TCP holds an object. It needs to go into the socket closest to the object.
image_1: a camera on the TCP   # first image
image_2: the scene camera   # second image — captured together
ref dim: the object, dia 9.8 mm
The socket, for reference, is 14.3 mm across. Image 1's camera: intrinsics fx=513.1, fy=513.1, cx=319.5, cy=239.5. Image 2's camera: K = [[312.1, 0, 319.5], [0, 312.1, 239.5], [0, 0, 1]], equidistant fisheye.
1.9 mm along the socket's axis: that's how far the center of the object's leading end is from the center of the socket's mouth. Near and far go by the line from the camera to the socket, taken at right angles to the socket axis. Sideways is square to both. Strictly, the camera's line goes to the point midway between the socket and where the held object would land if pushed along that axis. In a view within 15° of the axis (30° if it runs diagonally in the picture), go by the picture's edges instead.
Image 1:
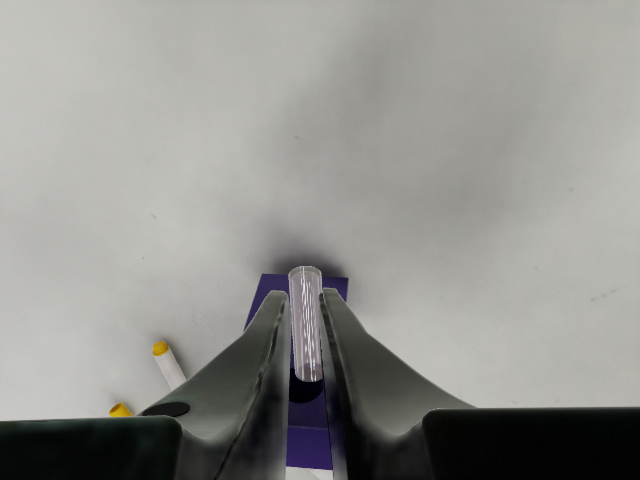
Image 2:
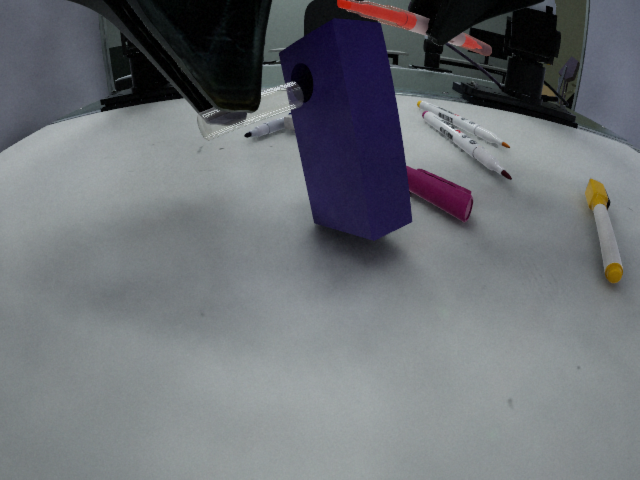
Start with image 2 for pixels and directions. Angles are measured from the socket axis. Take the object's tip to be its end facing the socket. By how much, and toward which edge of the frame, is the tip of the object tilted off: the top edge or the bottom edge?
7.6° toward the top edge
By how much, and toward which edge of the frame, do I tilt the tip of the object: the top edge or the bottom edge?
7.6° toward the bottom edge
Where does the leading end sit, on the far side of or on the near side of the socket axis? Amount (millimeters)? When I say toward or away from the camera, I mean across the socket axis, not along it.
2.2 mm to the far side
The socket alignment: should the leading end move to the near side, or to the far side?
Near side
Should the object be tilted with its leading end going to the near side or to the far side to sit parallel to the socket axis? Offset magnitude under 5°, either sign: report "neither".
neither
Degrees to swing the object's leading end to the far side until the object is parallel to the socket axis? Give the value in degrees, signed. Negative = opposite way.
-3.2
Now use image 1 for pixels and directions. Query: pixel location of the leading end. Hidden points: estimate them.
x=310, y=371
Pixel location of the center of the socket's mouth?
x=300, y=383
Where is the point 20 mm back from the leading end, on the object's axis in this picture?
x=307, y=317
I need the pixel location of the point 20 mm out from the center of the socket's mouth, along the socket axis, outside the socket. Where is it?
x=297, y=336
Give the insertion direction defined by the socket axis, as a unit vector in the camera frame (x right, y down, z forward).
[0.02, 0.83, 0.56]
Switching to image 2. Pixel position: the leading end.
x=294, y=94
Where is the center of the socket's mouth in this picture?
x=301, y=82
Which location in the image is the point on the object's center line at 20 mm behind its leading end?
x=244, y=111
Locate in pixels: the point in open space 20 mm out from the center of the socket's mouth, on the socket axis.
x=247, y=90
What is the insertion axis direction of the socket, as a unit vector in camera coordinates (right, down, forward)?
[0.81, -0.35, 0.47]
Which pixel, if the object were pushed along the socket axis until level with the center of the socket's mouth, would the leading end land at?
x=299, y=94
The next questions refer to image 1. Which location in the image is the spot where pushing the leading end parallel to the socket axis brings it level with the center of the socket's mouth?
x=311, y=375
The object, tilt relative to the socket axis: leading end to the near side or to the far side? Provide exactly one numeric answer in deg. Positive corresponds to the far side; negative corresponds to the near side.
-8.2
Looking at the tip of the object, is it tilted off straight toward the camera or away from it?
Toward
